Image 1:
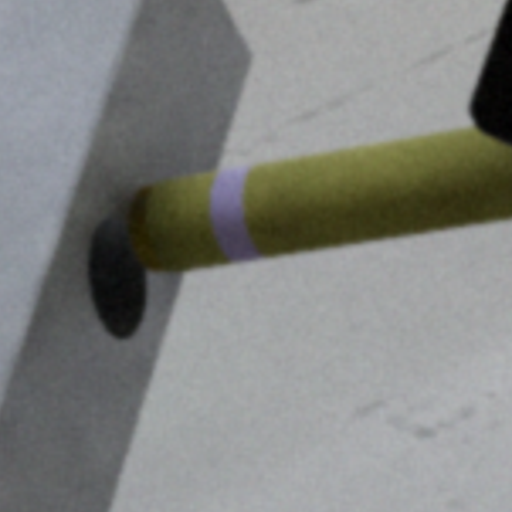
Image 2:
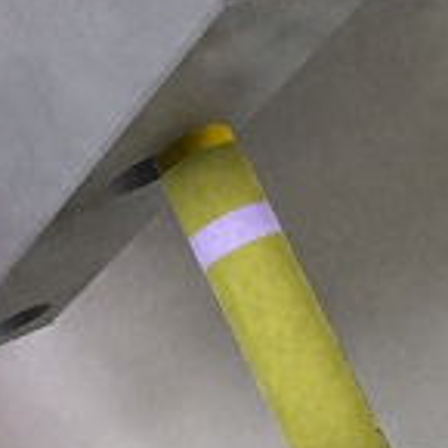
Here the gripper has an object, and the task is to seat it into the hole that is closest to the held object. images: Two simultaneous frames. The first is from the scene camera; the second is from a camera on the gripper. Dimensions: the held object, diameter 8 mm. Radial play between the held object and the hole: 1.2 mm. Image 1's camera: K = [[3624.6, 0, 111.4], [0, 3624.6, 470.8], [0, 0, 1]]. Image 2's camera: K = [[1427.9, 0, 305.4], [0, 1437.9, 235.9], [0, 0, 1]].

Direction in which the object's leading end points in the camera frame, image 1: [-0.87, 0.11, 0.48]

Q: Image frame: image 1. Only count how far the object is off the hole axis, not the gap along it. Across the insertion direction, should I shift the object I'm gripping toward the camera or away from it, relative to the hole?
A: I should shift it toward the camera.
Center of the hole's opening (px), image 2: (151, 169)
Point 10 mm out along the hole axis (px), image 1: (225, 264)
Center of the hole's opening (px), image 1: (118, 277)
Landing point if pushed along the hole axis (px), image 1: (141, 231)
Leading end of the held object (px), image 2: (190, 142)
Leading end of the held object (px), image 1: (147, 230)

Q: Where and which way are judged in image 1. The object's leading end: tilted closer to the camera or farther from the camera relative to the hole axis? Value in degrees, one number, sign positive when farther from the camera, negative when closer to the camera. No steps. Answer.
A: 1

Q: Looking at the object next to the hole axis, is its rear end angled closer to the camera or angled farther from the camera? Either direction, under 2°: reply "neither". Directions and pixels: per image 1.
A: neither
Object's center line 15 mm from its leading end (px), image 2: (262, 291)
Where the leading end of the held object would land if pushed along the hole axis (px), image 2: (187, 137)

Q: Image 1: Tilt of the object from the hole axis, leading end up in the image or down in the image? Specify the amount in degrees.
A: 2° down

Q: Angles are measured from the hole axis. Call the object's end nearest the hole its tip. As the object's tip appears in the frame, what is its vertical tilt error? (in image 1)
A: Tip tilted down
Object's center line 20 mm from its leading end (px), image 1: (359, 194)
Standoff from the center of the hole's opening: 0.5 mm

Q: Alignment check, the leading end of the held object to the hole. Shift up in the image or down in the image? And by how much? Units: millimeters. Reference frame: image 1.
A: 3.6 mm down

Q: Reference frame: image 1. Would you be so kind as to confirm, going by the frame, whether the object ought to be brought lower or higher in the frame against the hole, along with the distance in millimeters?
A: Lower, 3.6 mm

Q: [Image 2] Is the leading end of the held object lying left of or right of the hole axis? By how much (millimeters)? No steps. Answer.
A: 4.3 mm right

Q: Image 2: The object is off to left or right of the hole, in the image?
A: Right

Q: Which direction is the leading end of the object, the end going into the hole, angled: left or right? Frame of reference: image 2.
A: right
